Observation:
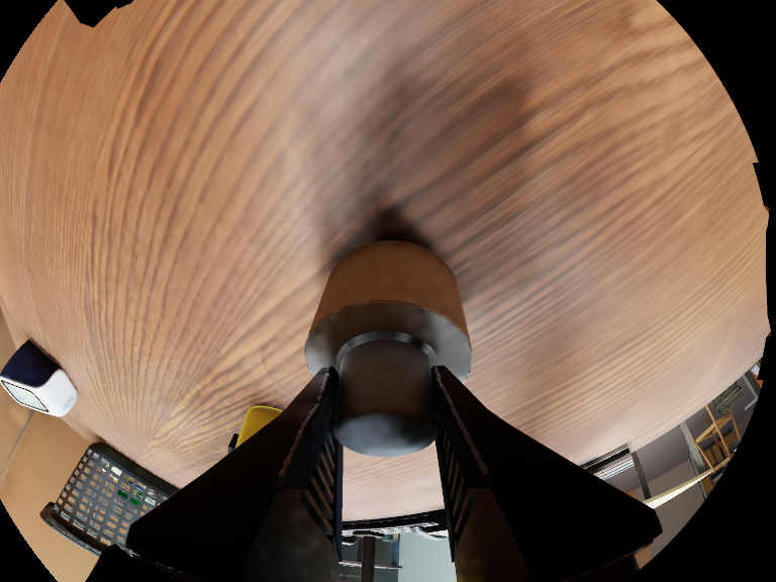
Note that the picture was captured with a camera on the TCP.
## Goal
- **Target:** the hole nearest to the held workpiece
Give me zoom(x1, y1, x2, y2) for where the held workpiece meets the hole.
zoom(290, 280, 480, 470)
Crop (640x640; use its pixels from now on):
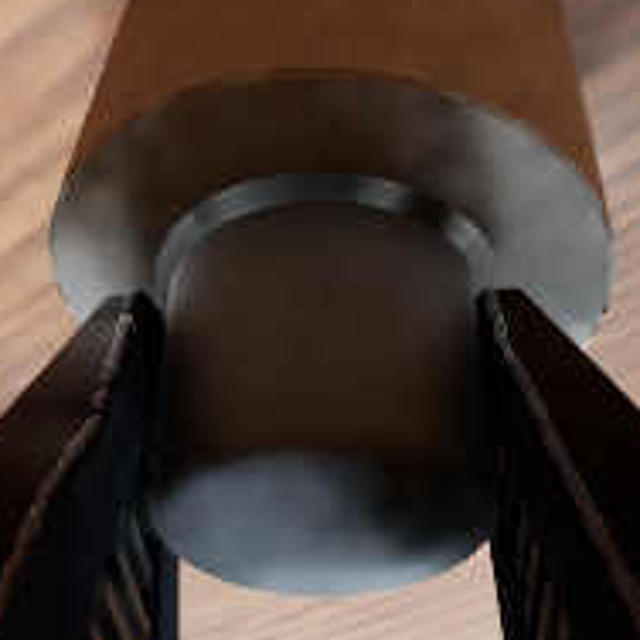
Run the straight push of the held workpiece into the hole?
Not yet. Swing the held workpiece's back end 3 degrees left, pivoting on its leading end. Then push it straight in.
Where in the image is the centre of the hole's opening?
(329, 297)
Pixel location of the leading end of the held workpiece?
(324, 309)
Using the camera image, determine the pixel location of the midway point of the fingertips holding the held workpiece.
(325, 346)
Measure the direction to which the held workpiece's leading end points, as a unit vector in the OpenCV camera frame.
[0.00, -0.58, 0.81]
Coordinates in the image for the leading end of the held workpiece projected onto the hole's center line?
(328, 311)
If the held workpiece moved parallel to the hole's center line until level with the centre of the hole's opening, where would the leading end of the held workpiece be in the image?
(325, 295)
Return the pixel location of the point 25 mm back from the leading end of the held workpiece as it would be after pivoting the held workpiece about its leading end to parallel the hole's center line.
(308, 523)
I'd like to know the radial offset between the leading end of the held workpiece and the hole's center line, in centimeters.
0.0 cm
